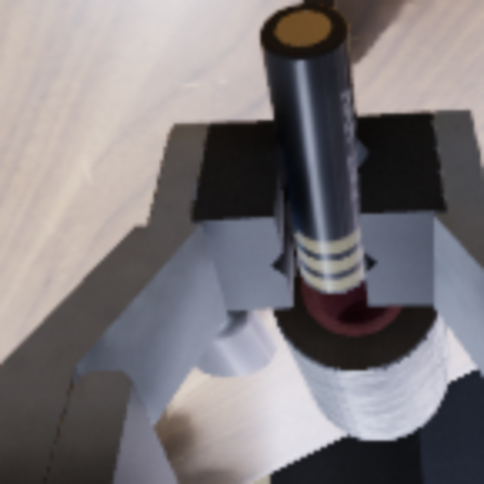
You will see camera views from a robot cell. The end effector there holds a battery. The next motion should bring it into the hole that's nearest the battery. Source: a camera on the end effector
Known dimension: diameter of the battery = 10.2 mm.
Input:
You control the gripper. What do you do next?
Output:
Tilt the battery's rear end 5 degrees to the left and 10 degrees nearer to the camera, pivoting on its leading end. Shift the battery 2.4 mm to the right and 5.8 mm further from the camera. Then guide it straight in.
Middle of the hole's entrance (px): (354, 279)
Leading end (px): (335, 267)
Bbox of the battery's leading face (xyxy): [300, 238, 370, 299]
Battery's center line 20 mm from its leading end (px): (322, 174)
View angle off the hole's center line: 24 degrees
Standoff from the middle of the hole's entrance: 18.6 mm
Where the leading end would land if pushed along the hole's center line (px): (350, 317)
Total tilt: 11 degrees
